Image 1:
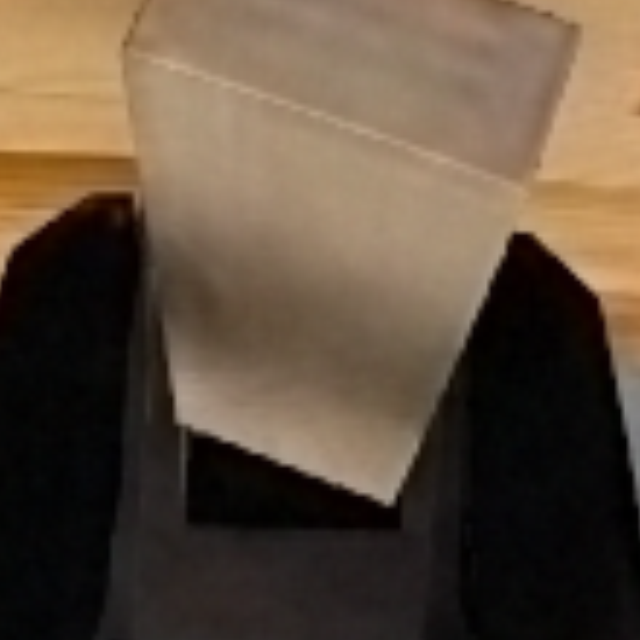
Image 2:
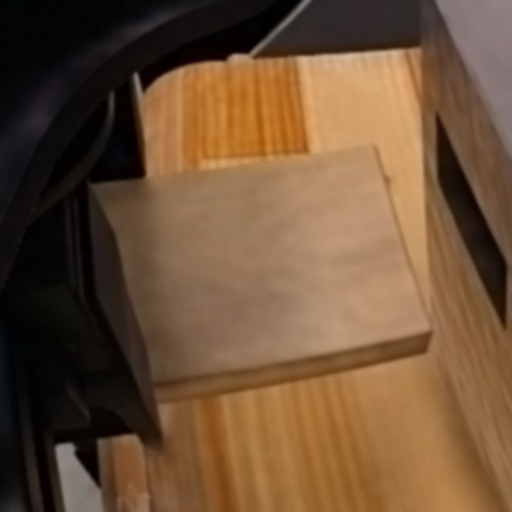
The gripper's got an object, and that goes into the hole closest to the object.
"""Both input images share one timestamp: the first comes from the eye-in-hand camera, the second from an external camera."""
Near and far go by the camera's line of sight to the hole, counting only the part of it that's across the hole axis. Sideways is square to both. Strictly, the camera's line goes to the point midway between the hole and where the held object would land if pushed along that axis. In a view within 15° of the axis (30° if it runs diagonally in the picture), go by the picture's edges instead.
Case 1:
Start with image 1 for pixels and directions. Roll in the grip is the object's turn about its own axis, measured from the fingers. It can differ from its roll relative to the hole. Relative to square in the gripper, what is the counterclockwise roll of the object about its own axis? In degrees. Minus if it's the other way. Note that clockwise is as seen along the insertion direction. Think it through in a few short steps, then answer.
Across its leading end, its midline runs from (197, 372) to (411, 455)
Square in the fingers, that would run from (188, 403) to (418, 422)
So it's rolled about 17° clockwise
So: -17
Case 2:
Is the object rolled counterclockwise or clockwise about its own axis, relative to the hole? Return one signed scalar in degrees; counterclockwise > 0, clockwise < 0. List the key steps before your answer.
Across its leading end, its midline runs from (197, 372) to (411, 455)
Matched to the hole, that would run from (188, 410) to (418, 415)
So it's rolled about 21° clockwise
So: -21
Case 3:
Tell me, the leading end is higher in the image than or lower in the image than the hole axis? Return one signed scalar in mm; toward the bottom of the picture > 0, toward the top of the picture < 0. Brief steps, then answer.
Leading end at (303, 413), hole at (296, 467)
Gap along the axis ≈ 10.1 mm
Pushed straight in, it lands at (301, 433)
Its miss has a component of 33.9 px toward the top of the picture
Scale that way ≈ 7.38 px/mm
Offset = 33.9 / 7.38 = 4.6 mm
So: -4.6
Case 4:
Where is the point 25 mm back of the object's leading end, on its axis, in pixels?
(311, 352)
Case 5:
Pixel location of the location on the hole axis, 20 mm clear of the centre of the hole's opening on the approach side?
(301, 428)
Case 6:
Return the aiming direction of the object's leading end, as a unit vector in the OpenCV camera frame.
[0.09, 0.27, 0.96]
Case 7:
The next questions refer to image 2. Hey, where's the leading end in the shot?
(401, 249)
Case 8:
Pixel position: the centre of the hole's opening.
(468, 218)
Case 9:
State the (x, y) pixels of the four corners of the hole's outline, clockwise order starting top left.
(436, 108), (507, 264), (506, 332), (437, 181)
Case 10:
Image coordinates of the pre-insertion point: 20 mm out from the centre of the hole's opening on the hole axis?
(333, 245)
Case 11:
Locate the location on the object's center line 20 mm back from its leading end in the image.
(268, 273)
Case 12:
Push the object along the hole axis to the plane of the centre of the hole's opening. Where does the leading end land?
(467, 235)
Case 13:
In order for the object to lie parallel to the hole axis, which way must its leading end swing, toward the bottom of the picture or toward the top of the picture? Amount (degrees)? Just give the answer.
0°
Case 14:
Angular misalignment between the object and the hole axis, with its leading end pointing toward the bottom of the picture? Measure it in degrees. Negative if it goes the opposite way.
0
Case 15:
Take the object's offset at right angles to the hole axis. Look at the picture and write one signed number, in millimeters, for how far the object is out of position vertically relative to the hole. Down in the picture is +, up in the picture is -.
+2.4 mm
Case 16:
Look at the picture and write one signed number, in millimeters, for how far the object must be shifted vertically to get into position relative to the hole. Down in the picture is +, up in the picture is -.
-2.4 mm
